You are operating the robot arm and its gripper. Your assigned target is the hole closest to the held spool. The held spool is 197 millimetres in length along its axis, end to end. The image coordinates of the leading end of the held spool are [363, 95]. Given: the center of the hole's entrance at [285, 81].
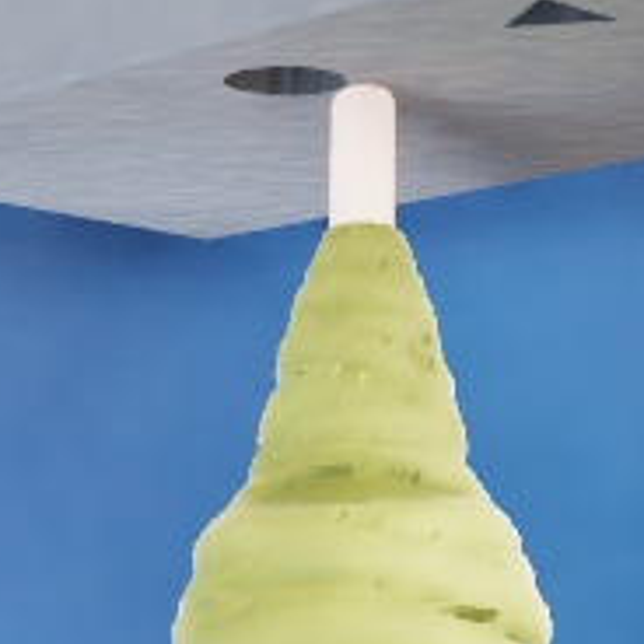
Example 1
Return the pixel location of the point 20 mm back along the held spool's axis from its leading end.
[359, 380]
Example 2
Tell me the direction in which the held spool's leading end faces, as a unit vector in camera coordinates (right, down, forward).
[0.02, -1.00, 0.07]
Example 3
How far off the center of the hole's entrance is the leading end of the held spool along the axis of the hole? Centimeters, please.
0.05 cm
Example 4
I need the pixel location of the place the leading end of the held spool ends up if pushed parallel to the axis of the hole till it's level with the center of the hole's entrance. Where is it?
[363, 87]
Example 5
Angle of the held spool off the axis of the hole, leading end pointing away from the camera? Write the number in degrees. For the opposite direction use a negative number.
+10
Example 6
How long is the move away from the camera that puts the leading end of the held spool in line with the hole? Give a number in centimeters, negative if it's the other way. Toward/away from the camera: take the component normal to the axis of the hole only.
-0.17
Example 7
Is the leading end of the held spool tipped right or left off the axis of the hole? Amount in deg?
1° left
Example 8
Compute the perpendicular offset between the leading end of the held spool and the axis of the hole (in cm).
0.56
